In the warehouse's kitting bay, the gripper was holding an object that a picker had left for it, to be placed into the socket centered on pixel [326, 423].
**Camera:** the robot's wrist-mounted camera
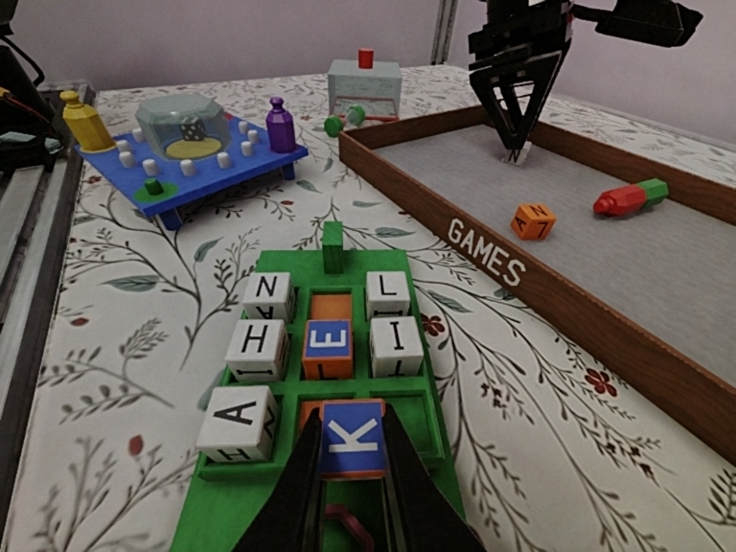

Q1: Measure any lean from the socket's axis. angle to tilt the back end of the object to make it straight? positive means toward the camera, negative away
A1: -7°
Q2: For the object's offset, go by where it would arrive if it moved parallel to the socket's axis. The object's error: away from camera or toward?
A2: Toward the camera.
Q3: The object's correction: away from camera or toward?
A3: Away from the camera.
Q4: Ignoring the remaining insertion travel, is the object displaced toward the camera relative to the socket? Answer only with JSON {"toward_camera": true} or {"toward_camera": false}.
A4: {"toward_camera": true}
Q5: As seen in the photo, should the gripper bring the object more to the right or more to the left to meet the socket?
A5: It should bring it more to the left.
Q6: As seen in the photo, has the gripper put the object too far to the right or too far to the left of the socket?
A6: It has put it too far to the right.
